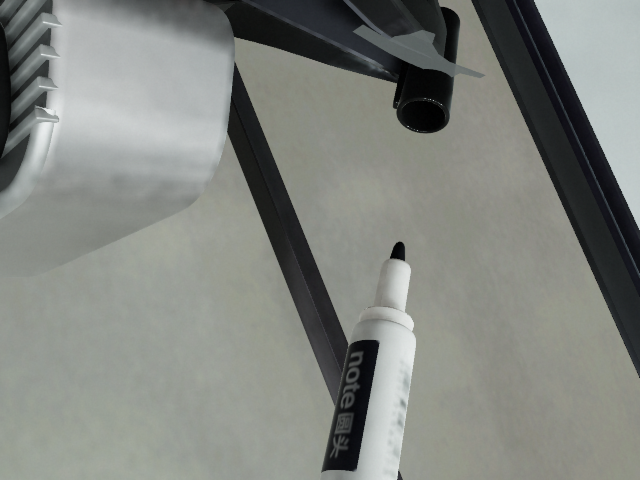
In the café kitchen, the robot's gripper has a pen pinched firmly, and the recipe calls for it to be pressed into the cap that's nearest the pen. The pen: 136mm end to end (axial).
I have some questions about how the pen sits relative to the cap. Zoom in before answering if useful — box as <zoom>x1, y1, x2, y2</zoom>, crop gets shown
<zoom>300, 40, 610, 350</zoom>
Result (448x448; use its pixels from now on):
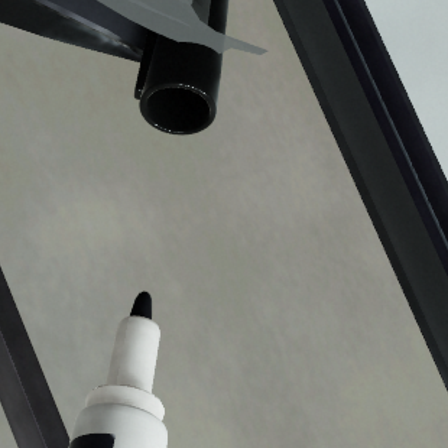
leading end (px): x=145, y=292

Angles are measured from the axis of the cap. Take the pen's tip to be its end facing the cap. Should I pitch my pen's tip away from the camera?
No.

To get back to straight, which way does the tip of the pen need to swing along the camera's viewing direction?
Toward the camera
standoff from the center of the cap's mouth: 34.5 mm

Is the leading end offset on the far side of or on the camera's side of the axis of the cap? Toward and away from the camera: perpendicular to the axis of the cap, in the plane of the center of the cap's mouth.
far side

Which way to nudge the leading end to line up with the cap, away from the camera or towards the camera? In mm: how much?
towards, 8.4 mm
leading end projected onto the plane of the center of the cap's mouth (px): x=174, y=139
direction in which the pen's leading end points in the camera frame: [0.21, -0.80, 0.57]
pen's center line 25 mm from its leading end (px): x=122, y=417
